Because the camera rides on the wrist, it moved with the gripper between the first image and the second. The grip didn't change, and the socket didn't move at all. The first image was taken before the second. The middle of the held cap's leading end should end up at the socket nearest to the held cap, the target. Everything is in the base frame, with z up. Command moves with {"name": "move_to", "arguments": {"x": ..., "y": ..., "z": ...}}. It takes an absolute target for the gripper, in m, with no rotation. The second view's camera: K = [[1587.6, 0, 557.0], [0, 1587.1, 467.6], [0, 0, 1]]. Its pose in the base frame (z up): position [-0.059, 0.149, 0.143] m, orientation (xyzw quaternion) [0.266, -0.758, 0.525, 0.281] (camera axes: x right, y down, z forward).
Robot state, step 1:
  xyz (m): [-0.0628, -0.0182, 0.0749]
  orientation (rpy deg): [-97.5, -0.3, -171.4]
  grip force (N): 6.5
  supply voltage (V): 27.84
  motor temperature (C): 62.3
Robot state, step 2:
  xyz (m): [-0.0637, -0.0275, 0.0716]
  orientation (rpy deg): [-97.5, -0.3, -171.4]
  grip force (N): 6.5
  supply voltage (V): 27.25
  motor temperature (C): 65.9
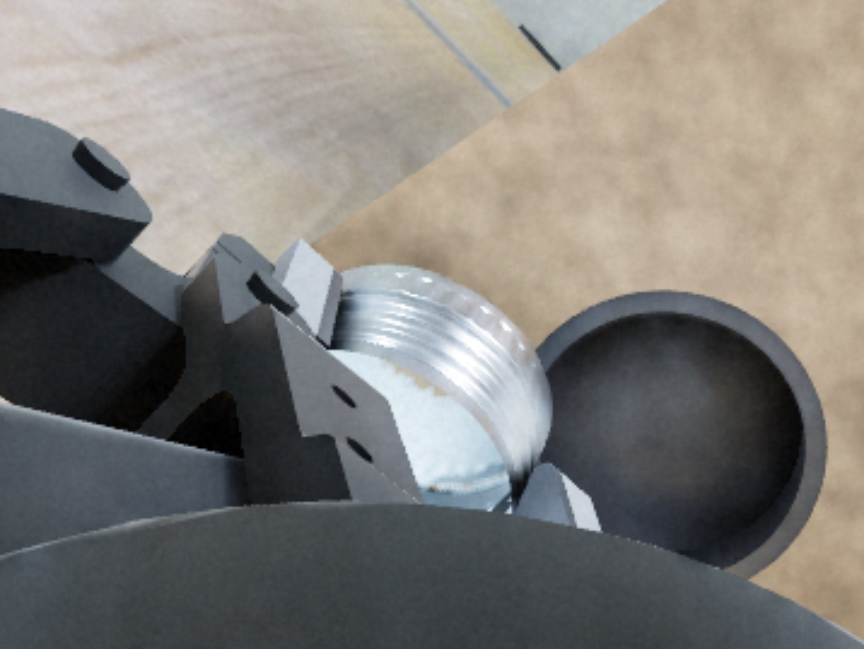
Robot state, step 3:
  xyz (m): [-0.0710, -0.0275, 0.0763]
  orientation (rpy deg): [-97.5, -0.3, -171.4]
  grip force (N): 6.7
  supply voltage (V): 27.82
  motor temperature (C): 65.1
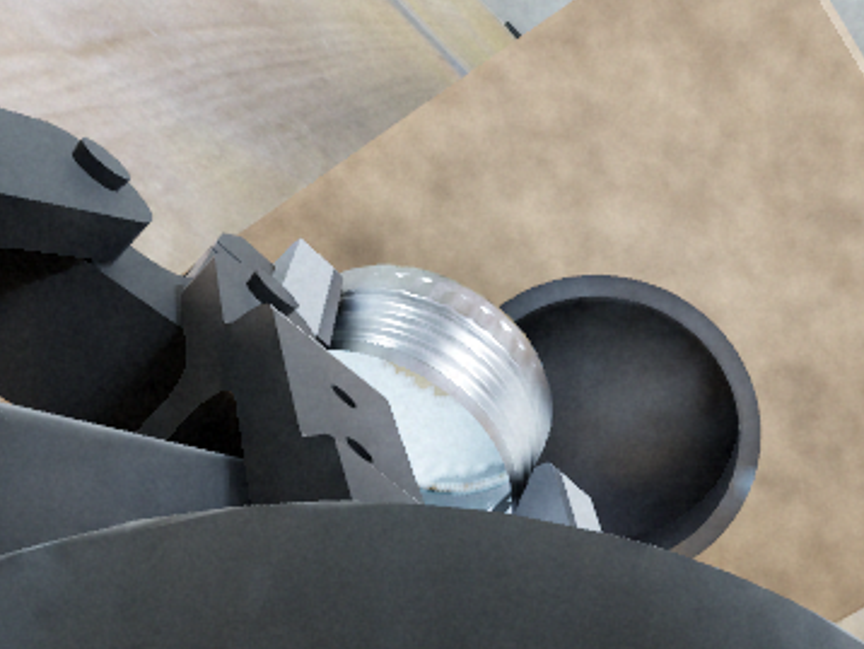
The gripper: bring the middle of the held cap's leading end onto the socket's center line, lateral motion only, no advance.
{"name": "move_to", "arguments": {"x": -0.0924, "y": -0.0275, "z": 0.0859}}

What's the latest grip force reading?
6.7 N

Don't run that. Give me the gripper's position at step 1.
[-0.0628, -0.0182, 0.0749]
